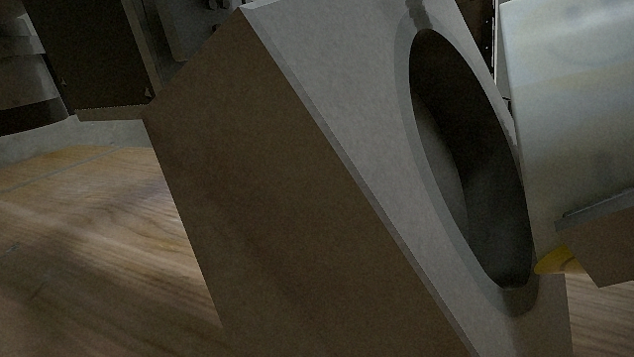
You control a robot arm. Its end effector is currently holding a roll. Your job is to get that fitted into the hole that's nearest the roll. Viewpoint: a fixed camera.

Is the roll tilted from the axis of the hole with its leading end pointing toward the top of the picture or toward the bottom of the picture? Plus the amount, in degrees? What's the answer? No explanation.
11 deg up
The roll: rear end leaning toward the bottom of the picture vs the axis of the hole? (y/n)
Yes
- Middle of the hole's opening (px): (479, 152)
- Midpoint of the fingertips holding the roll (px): (556, 169)
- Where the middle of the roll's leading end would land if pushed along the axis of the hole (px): (488, 150)
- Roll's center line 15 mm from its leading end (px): (589, 130)
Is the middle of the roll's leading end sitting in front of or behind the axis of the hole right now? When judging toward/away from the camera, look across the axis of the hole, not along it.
Behind
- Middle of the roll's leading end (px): (516, 141)
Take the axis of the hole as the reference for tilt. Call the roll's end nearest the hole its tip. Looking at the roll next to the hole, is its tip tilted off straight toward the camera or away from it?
Its tip is tilted off toward the camera.
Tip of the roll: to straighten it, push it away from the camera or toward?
Away
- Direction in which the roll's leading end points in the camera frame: [-0.85, 0.12, 0.52]
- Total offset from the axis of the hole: 8.1 mm
